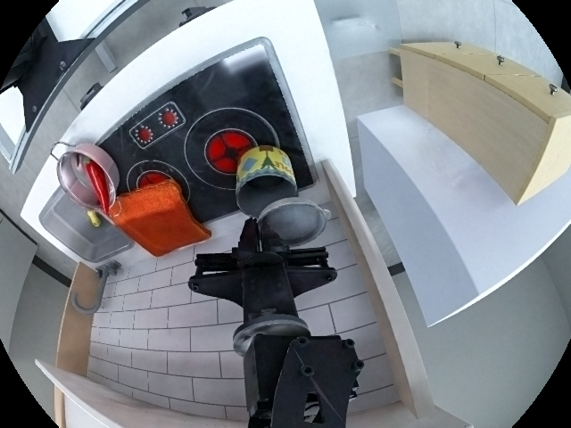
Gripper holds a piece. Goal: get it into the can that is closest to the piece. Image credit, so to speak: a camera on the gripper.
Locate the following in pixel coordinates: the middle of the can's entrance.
(267, 198)
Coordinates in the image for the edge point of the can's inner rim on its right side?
(296, 194)
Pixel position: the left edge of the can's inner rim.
(238, 203)
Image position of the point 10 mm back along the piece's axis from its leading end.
(291, 228)
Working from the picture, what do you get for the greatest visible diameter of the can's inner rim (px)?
59 px
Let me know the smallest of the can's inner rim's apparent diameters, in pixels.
42 px
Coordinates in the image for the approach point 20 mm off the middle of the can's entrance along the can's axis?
(268, 213)
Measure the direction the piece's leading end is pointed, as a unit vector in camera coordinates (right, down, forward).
[-0.13, -0.75, 0.65]
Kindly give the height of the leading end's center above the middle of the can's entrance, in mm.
28.8 mm
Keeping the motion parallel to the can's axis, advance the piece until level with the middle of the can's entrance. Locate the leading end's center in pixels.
(285, 198)
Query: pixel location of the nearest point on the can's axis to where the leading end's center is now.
(269, 220)
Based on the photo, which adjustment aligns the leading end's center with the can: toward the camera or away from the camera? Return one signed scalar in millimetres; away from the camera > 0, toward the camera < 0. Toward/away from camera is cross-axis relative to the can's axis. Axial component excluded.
-3.0
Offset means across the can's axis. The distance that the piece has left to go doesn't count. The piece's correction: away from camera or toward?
Toward the camera.
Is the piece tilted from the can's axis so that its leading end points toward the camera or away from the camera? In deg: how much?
toward, 1°
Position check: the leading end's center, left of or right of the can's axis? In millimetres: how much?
right, 18.5 mm
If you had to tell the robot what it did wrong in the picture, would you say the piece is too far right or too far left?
I'd say it's too far right.
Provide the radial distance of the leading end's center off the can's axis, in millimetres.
18.7 mm
